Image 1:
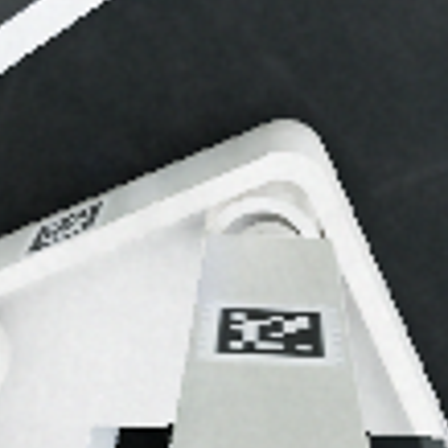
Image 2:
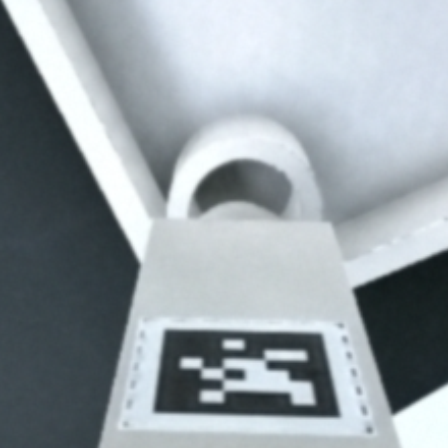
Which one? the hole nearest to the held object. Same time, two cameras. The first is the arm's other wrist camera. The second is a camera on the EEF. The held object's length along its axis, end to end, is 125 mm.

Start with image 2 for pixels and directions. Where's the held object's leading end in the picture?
(236, 248)

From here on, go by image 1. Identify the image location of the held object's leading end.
(268, 258)

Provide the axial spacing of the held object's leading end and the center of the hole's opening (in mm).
10 mm

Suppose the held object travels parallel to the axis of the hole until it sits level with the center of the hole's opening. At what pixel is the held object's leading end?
(268, 243)

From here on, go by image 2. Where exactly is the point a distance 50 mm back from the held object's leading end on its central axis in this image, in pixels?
(239, 368)

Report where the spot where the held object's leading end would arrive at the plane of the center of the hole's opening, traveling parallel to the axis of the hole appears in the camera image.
(235, 232)

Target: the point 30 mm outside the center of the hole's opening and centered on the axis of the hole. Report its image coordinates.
(247, 265)

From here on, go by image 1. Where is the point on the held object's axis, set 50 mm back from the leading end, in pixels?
(267, 343)

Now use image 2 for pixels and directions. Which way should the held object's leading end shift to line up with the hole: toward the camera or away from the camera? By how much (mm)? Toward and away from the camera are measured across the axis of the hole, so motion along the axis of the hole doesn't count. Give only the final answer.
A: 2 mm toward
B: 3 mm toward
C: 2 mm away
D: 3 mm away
B

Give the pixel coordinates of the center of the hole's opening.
(244, 217)

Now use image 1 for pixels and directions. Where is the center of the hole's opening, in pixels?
(261, 254)

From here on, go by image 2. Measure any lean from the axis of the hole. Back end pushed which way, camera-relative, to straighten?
Toward the camera.

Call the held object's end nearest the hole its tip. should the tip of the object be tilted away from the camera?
yes
